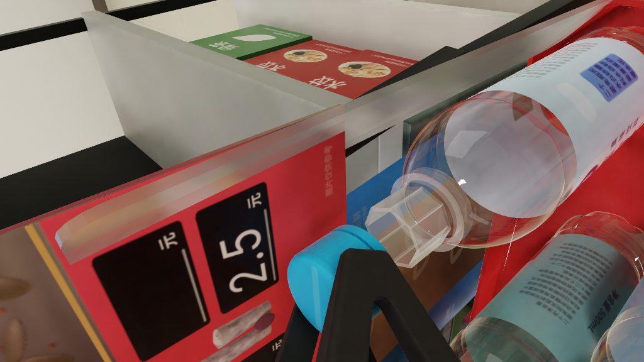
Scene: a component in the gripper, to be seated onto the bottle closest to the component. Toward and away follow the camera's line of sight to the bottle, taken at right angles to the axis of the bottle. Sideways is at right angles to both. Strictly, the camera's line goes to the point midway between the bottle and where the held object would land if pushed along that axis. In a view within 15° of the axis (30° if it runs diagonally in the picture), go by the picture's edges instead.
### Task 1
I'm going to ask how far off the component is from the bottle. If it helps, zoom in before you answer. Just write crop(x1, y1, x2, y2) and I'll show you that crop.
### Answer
crop(260, 150, 450, 340)
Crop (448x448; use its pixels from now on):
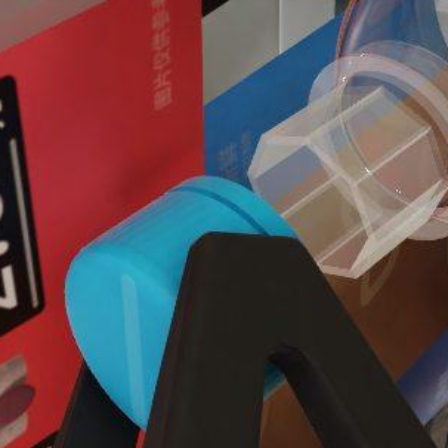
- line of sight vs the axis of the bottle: 54.4°
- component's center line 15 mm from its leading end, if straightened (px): (159, 332)
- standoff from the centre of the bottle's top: 14.5 mm
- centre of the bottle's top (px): (308, 206)
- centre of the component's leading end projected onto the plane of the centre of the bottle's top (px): (308, 222)
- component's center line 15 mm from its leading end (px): (164, 329)
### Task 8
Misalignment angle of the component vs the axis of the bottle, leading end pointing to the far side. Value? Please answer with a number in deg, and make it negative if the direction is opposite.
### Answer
+5.9
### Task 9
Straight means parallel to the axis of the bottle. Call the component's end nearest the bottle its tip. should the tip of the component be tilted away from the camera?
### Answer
no
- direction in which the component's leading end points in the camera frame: [0.71, -0.36, 0.61]
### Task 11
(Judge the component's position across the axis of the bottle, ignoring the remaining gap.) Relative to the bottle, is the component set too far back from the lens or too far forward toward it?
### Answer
Too far back from the lens, 2.4 mm.
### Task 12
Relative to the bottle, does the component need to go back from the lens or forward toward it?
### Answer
Forward toward the lens, 2.4 mm.
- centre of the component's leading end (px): (239, 273)
